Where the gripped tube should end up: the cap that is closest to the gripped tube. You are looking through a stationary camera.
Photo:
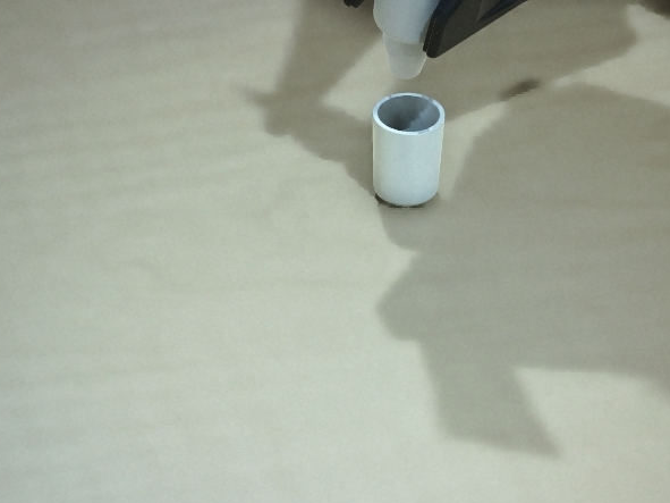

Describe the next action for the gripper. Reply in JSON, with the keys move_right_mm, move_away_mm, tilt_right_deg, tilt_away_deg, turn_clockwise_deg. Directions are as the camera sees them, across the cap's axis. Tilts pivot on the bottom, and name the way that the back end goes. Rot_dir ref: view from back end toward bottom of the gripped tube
{"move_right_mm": 1.2, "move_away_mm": 2.3, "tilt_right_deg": -4, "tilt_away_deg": 13, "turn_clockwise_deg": 0}
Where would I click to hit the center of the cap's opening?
[408, 113]
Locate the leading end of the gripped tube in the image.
[404, 68]
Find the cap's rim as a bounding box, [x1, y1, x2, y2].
[377, 95, 439, 131]
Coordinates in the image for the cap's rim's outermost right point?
[439, 114]
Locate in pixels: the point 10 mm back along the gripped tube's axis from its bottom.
[408, 35]
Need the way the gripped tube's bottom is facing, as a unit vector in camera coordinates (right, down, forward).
[-0.09, 0.61, 0.78]
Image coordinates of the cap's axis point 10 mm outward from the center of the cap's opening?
[409, 73]
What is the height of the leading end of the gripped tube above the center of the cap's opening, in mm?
12.7
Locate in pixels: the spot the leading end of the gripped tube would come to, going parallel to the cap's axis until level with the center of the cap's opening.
[402, 119]
